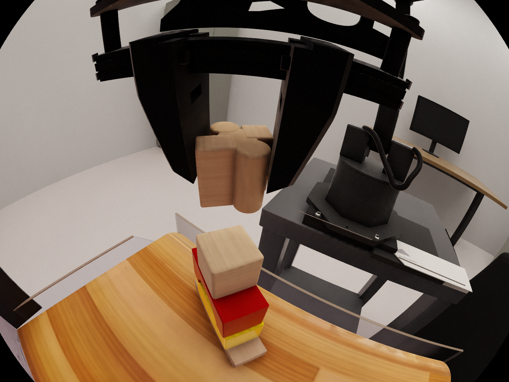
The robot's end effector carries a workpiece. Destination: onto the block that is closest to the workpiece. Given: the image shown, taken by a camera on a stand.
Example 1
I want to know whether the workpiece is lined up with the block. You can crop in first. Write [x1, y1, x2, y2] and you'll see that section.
[90, 70, 300, 280]
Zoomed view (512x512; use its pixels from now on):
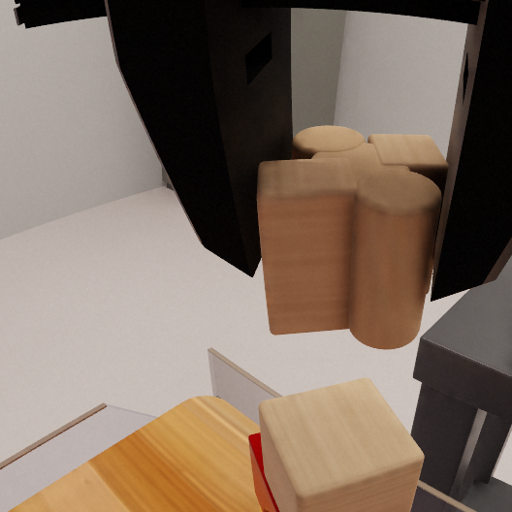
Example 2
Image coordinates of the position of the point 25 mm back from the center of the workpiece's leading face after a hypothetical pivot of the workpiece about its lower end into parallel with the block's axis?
[364, 156]
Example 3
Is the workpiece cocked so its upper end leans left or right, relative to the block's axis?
Left
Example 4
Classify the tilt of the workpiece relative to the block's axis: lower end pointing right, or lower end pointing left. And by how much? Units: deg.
Right, 3°
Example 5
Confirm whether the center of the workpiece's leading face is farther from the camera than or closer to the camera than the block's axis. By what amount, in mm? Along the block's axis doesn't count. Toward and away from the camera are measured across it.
0 mm
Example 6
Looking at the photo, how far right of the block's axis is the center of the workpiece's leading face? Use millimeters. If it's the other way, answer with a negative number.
0
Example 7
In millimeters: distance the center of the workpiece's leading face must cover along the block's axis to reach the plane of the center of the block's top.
34 mm
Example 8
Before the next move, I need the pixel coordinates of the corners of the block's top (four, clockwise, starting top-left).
[257, 398], [369, 373], [428, 454], [299, 494]
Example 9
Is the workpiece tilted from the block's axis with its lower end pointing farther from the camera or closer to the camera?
Farther
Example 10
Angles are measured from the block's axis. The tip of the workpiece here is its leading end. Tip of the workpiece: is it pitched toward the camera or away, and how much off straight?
Away, 10°
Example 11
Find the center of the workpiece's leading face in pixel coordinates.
[350, 291]
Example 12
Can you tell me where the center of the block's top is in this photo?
[338, 426]
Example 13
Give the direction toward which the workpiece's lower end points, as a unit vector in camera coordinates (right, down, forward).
[-0.10, 0.76, 0.65]
